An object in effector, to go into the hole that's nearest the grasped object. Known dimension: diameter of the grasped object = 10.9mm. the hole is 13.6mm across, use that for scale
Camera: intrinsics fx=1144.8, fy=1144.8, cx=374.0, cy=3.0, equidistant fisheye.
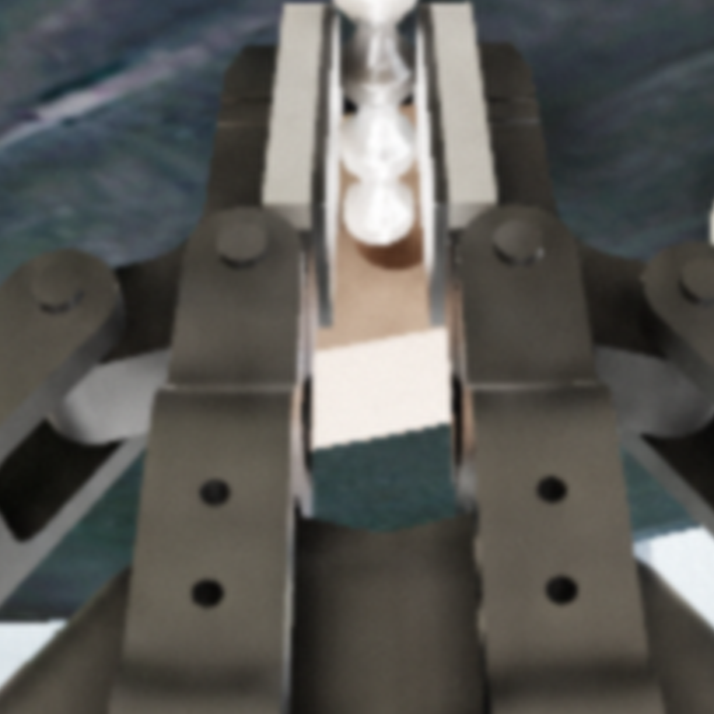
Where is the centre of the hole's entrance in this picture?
(395, 235)

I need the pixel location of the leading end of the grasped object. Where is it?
(379, 217)

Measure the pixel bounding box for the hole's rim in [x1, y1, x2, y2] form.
[353, 201, 437, 270]

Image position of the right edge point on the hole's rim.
(437, 236)

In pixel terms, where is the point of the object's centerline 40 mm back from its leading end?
(376, 40)

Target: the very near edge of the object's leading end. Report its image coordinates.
(378, 245)

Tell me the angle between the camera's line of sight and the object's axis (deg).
36°

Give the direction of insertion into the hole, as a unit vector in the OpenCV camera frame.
[0.00, 0.72, 0.69]

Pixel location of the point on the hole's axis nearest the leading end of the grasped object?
(396, 217)

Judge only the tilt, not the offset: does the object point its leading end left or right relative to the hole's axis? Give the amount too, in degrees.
right, 1°

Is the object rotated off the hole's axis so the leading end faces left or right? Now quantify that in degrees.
right, 1°

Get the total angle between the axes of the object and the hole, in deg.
1°
